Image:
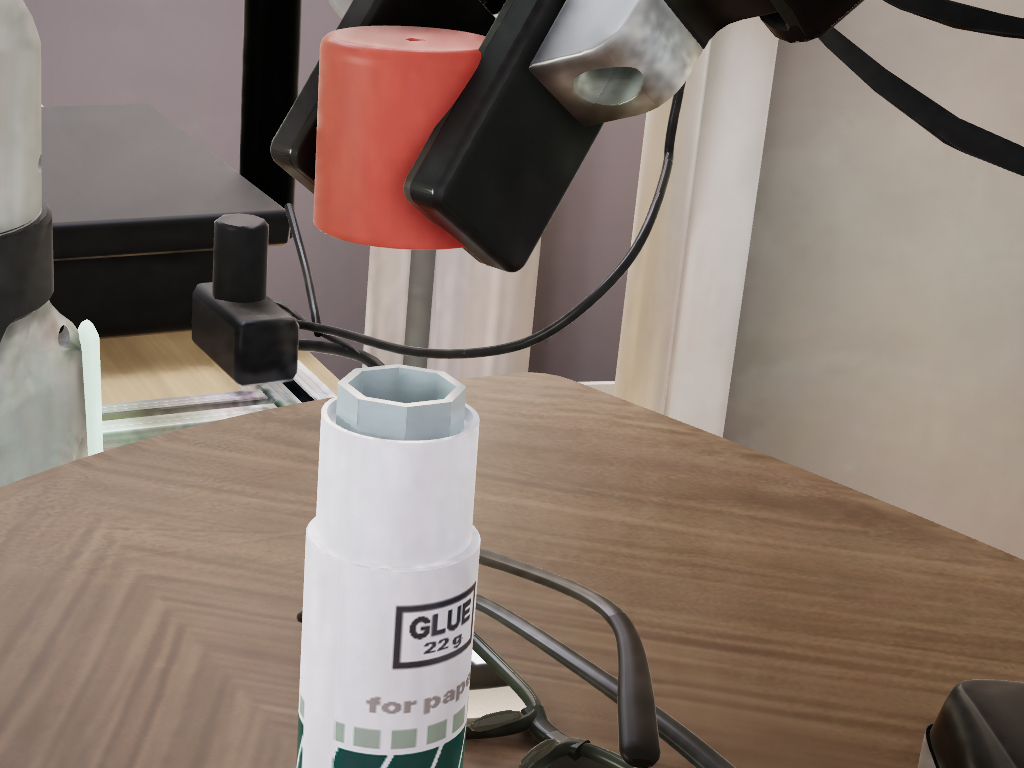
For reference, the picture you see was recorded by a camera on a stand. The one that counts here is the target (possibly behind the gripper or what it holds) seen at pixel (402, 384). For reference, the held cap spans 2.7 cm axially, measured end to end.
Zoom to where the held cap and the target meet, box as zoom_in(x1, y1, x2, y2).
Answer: zoom_in(140, 0, 690, 550)
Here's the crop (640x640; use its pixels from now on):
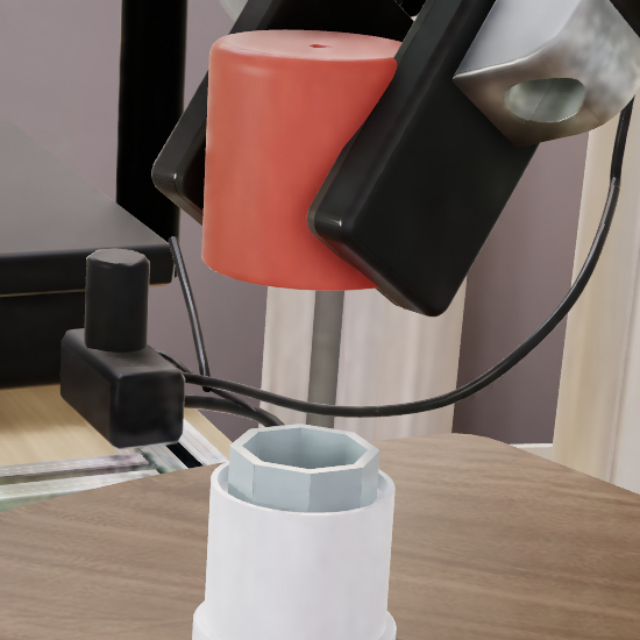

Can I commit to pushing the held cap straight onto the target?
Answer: Yes. It's lined up and straight, so push it straight on.

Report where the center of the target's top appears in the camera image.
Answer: (305, 447)

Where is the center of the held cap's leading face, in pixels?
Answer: (310, 263)

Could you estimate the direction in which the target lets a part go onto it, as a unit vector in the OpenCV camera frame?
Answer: [-0.07, 0.94, 0.32]

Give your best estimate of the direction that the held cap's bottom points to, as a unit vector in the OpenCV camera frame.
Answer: [-0.06, 0.95, 0.32]

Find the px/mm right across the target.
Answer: 7.9

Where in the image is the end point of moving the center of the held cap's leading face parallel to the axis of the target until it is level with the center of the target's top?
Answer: (299, 452)

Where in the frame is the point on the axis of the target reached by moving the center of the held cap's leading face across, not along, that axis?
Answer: (315, 259)
